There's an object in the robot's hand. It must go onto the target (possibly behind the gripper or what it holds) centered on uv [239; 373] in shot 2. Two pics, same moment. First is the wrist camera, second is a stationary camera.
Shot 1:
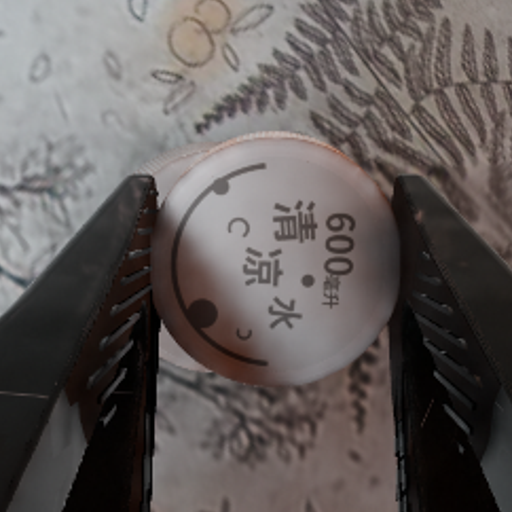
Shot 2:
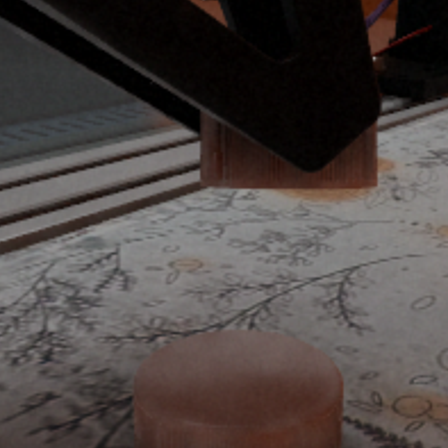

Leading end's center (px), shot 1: (273, 247)
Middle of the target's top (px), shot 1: (225, 265)
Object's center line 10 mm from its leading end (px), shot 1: (274, 259)
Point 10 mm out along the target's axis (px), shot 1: (238, 277)
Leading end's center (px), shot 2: (289, 186)
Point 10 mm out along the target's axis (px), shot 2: (239, 323)
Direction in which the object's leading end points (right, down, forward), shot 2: [0.00, 0.96, 0.27]
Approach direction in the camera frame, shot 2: [-0.05, 0.86, 0.50]
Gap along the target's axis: 34 mm
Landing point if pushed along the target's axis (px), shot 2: (283, 365)
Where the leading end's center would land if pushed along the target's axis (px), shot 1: (218, 212)
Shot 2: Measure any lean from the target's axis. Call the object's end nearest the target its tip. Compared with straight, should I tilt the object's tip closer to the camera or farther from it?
Farther from the camera.
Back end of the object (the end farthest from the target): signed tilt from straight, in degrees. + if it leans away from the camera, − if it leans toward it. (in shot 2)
14.3°
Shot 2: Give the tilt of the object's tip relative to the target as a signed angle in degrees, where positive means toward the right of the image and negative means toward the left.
+1.7°
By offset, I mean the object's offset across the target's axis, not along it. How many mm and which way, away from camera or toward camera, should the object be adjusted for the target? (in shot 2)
3 mm toward the camera.
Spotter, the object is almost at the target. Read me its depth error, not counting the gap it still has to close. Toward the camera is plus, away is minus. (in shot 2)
-3 mm
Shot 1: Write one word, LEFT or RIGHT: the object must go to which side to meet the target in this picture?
RIGHT
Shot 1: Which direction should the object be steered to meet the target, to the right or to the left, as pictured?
It should be steered to the right.
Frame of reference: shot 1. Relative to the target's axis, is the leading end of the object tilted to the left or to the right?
Right
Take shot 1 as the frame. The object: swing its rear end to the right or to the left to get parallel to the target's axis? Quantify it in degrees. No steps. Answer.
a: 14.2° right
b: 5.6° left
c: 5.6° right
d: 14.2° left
a
